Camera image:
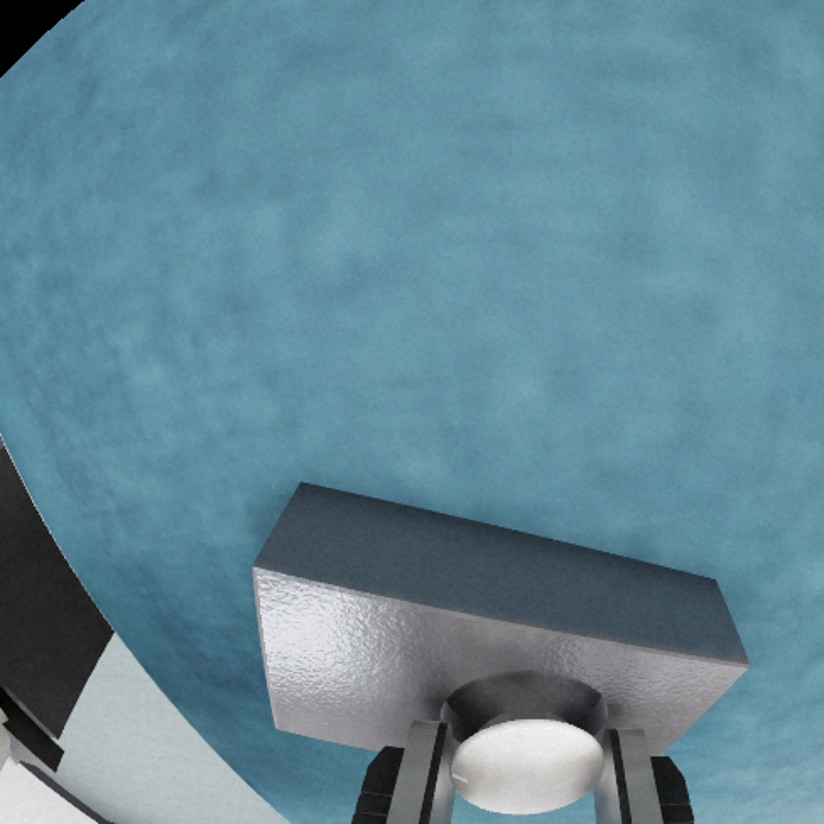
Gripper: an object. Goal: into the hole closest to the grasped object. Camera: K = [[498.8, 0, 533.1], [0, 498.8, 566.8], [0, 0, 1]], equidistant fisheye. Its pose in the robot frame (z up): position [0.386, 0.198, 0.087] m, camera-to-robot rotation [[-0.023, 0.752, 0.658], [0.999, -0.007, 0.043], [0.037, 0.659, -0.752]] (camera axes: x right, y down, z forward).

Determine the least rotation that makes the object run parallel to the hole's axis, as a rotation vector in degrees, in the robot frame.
[3, 11, 0]
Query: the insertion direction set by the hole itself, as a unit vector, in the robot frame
[0.00, 0.00, -1.00]
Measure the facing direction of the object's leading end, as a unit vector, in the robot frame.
[0.18, -0.05, -0.98]
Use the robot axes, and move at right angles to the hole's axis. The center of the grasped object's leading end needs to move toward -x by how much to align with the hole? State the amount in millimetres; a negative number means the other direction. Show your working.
Move to the right ≈ 0.1 mm, along [-0.02, 1.00, 0.00]
Move away from the viewer ≈ -0.6 mm, along [1.00, 0.02, 0.00]
x: 0.1 × -0.02 + -0.6 × 1.0 = -0.6 mm
Answer: 0.6
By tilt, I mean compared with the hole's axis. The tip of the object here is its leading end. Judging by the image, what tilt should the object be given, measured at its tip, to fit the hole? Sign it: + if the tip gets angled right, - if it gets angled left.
3°
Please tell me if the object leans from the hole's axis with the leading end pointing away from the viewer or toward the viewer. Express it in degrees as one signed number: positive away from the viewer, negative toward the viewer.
11
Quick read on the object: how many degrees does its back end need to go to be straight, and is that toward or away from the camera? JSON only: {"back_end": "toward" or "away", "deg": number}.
{"back_end": "away", "deg": 11}
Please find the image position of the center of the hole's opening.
[524, 720]
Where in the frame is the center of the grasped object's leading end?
[524, 743]
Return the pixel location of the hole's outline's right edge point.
[606, 716]
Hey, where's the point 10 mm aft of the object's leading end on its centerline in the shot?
[528, 784]
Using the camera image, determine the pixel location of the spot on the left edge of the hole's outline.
[441, 721]
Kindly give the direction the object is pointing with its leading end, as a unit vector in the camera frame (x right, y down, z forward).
[-0.09, -0.51, 0.86]
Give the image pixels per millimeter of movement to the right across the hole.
5.1
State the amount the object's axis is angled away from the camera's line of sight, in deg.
51
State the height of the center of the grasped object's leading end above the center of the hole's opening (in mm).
4.8
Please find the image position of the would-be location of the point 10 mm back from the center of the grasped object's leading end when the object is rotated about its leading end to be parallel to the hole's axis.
[526, 789]
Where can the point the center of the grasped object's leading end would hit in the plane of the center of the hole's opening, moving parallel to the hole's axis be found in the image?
[524, 721]
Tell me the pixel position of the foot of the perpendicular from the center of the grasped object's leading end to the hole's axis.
[524, 741]
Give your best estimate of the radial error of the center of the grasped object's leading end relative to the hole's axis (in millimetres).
0.6
